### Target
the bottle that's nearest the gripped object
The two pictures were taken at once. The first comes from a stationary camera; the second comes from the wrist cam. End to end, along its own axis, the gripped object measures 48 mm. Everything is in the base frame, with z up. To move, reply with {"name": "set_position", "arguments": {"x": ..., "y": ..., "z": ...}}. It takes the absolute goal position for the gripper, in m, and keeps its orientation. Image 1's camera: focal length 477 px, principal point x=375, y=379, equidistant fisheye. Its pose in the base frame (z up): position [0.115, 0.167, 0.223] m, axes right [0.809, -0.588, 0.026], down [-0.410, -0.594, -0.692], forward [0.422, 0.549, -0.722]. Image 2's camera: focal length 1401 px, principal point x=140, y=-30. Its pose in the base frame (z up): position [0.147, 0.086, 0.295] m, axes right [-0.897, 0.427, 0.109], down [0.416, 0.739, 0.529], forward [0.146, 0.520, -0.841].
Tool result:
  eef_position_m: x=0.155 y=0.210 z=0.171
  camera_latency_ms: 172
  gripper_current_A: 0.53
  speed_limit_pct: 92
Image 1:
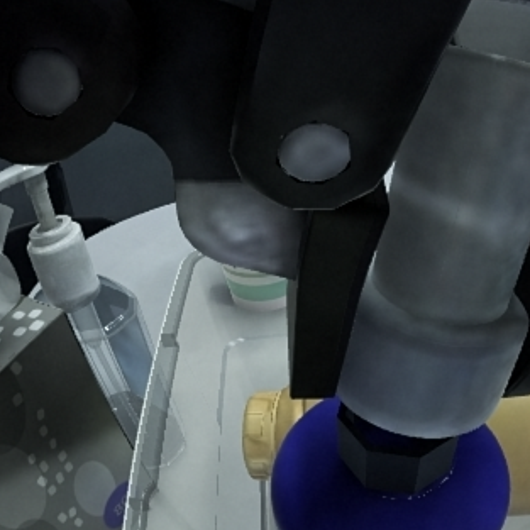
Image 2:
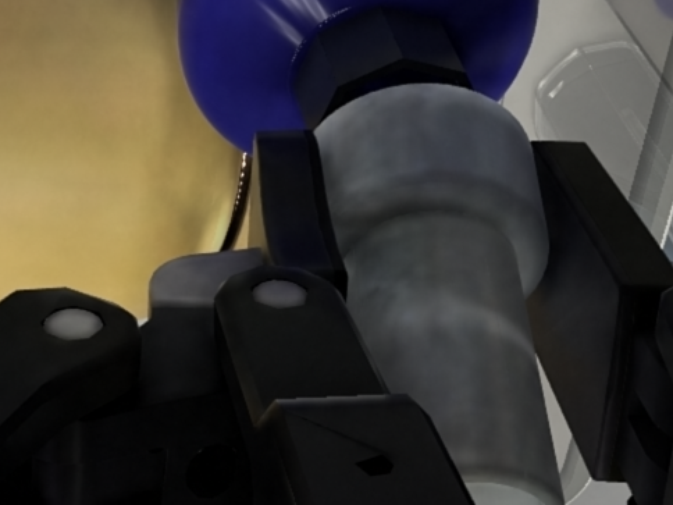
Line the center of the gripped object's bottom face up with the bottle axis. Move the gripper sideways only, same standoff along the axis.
{"name": "set_position", "arguments": {"x": 0.155, "y": 0.212, "z": 0.171}}
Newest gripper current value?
0.53 A
